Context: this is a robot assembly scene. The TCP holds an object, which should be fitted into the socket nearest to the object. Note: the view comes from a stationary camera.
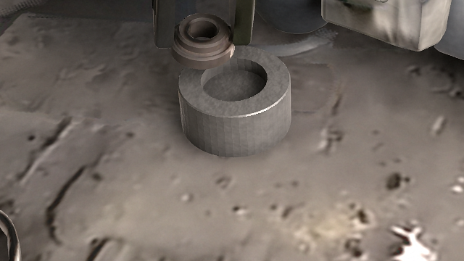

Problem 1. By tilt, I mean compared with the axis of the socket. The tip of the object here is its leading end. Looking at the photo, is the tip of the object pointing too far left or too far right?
It's pointing too far left.
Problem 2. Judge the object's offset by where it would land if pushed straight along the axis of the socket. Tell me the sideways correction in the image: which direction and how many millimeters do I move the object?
Right, 11.4 mm
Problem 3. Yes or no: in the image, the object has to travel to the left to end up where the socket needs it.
No
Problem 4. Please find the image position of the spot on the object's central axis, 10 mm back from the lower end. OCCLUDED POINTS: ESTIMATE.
[202, 28]
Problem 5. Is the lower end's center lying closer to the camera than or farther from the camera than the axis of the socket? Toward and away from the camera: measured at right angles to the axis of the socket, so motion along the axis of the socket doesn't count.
Farther
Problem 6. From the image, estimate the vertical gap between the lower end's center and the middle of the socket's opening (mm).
9.1 mm
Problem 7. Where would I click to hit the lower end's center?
[202, 48]
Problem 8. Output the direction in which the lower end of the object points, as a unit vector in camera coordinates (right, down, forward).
[-0.05, 0.68, 0.73]
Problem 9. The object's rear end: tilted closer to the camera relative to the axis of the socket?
Yes
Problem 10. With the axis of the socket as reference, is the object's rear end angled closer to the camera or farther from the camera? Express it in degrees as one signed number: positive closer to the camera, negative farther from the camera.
6
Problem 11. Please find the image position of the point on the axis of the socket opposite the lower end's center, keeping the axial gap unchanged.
[232, 60]
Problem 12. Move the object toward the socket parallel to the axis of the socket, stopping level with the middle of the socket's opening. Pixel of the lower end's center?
[203, 66]
